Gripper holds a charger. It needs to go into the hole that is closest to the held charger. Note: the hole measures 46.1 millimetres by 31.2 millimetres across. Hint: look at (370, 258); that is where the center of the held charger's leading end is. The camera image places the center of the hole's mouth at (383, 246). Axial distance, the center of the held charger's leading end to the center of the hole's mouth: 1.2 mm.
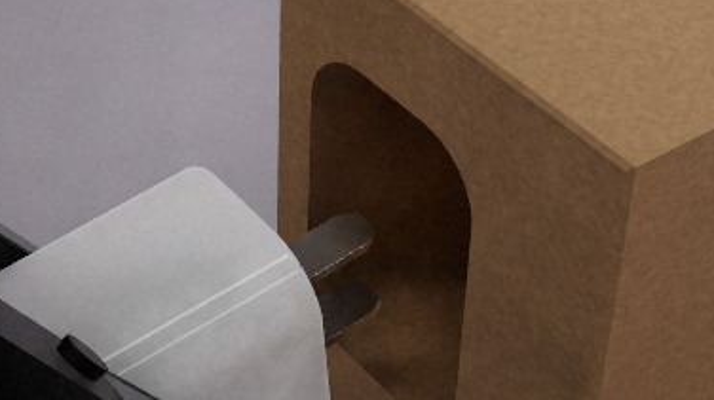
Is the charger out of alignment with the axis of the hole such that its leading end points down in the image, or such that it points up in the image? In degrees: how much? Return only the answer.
5° up

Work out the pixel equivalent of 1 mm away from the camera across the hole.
3.9

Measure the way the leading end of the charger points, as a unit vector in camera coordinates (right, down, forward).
[0.74, -0.43, 0.51]

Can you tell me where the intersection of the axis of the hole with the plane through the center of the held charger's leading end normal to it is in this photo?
(375, 250)

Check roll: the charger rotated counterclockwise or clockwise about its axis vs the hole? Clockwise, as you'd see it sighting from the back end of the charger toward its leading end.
clockwise

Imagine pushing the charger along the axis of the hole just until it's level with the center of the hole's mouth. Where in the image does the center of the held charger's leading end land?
(378, 254)

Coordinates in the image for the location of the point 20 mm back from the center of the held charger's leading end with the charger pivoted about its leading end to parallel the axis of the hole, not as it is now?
(233, 324)

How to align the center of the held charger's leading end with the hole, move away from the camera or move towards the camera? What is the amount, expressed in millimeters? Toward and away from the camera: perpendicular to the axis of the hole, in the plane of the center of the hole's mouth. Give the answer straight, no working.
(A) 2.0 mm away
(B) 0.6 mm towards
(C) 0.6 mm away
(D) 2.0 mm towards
D

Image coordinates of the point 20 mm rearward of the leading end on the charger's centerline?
(235, 341)

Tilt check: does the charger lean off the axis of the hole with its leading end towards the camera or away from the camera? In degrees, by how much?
6° towards

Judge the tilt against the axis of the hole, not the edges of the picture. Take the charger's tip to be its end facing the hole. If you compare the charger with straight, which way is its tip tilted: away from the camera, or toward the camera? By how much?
Toward the camera, 6 degrees
